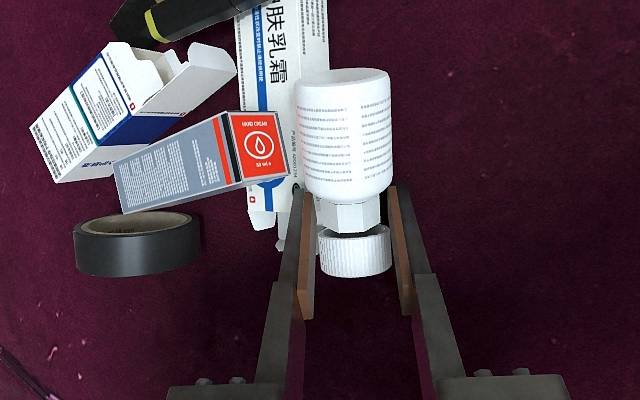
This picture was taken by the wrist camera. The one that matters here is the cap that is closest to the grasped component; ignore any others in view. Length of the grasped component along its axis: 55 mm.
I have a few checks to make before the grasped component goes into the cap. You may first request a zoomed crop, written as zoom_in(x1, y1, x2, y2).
zoom_in(240, 10, 490, 260)
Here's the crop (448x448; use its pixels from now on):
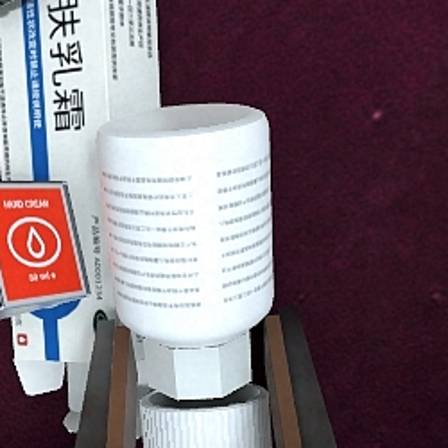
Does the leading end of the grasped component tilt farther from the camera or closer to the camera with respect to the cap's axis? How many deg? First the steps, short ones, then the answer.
If it were straight, the grasped component would be seen about 79° from end-on
It's seen about 62° from end-on
Its rear end leans 79 - 62 = 17° closer to the camera, so its leading end points farther from the camera
Answer: farther, 17°
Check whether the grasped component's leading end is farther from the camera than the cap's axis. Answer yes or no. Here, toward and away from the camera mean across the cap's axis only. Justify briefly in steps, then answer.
Leading end at [199, 373], cap at [203, 394]
Gap along the axis ≈ 5.7 mm
Pushed straight in, it lands at [201, 399]
Its miss has a component of 4.0 px closer to the camera
Scale that way ≈ 0.95 px/mm
Offset = 4.0 / 0.95 = 4.2 mm
Answer: no
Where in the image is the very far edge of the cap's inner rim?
[202, 383]
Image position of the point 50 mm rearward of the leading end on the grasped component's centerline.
[182, 145]
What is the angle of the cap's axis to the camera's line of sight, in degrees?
78°
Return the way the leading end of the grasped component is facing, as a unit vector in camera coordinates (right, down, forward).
[0.10, 0.90, 0.42]
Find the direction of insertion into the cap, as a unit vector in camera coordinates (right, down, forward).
[0.09, 0.99, 0.14]
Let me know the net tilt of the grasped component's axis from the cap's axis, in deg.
17°
